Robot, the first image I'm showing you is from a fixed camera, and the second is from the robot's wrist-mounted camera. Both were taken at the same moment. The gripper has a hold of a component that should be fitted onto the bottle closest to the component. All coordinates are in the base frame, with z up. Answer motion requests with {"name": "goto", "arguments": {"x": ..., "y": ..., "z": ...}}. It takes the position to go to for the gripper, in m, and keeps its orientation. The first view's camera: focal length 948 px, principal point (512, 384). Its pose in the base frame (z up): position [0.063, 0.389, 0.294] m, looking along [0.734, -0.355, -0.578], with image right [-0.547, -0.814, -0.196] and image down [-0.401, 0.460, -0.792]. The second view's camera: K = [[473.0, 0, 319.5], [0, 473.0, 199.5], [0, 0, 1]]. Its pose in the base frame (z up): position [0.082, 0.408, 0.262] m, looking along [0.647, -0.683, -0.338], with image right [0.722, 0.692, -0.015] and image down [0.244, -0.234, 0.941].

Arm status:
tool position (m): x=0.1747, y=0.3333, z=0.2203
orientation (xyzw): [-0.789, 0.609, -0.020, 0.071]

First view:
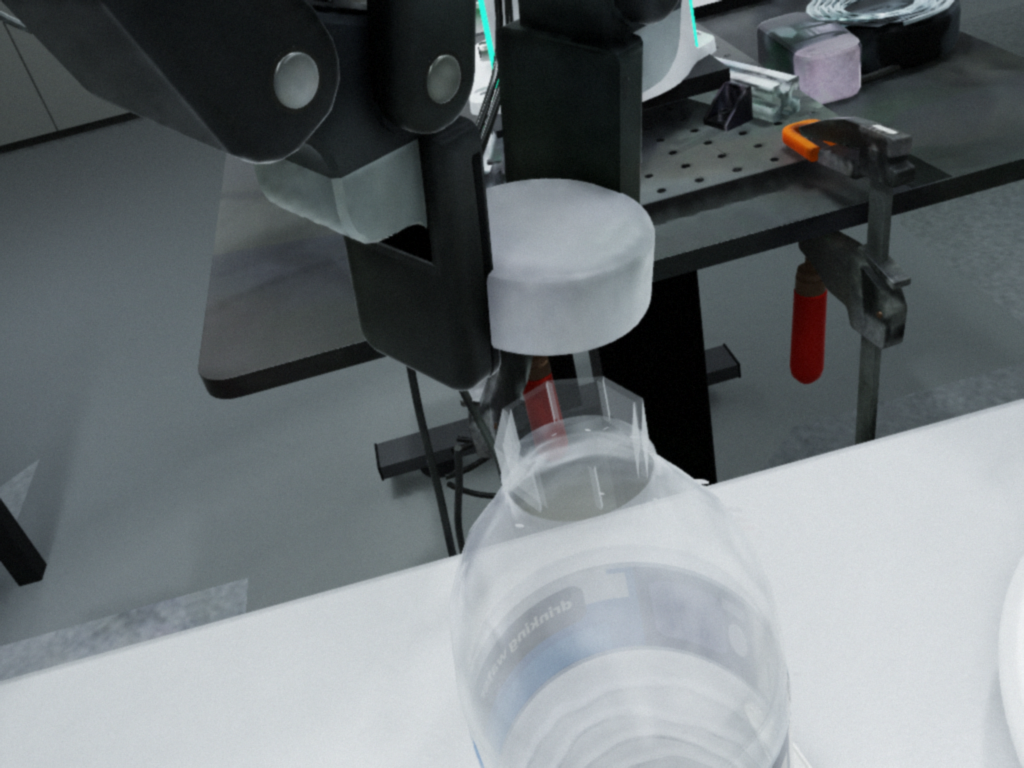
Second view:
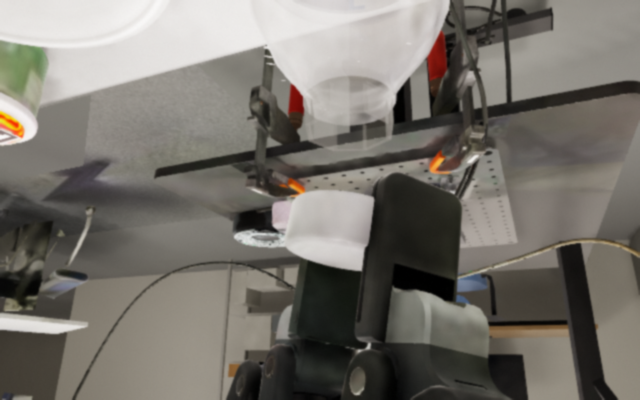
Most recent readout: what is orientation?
[-0.789, 0.609, -0.020, 0.071]
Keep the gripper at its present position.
{"name": "goto", "arguments": {"x": 0.1747, "y": 0.3333, "z": 0.2203}}
